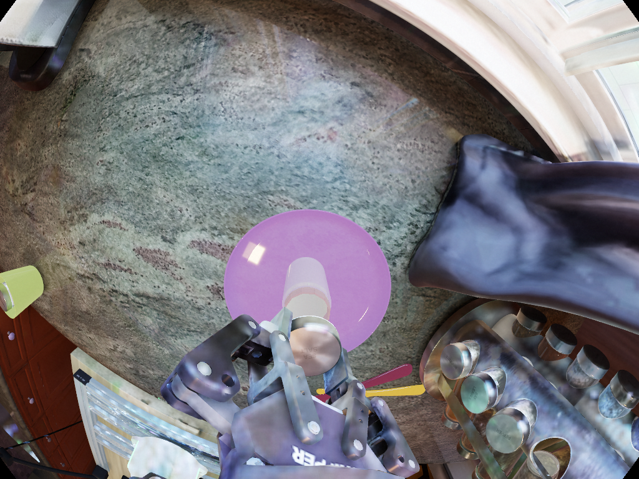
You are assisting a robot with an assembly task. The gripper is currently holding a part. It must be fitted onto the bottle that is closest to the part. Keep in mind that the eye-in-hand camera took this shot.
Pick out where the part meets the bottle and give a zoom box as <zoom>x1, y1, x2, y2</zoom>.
<zoom>240, 280, 370, 410</zoom>
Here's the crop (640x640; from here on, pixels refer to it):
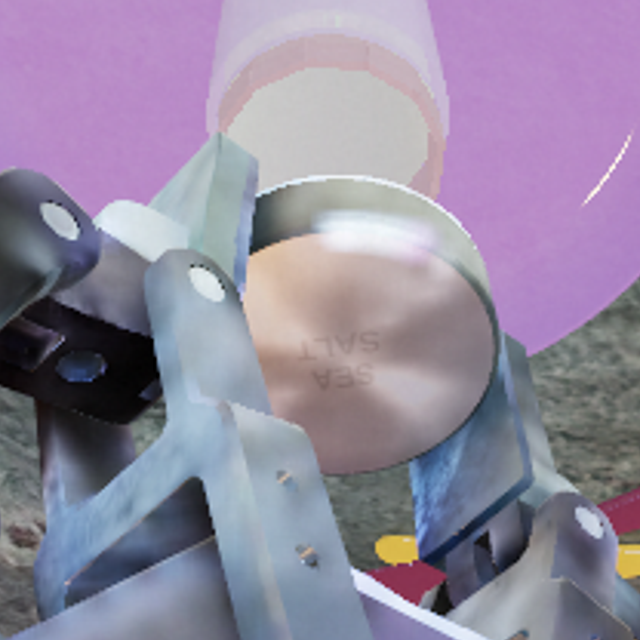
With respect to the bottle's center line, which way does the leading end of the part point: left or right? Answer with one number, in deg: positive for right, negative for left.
-1
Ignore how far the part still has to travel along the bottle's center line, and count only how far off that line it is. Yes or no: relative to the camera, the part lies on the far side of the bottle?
Yes
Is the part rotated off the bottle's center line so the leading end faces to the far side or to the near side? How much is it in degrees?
1° to the far side
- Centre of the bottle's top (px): [329, 163]
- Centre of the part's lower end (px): [336, 305]
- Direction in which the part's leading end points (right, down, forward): [-0.08, -0.21, 0.97]
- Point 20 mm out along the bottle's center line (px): [331, 226]
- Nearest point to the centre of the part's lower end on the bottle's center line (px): [333, 270]
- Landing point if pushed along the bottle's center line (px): [332, 195]
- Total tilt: 2°
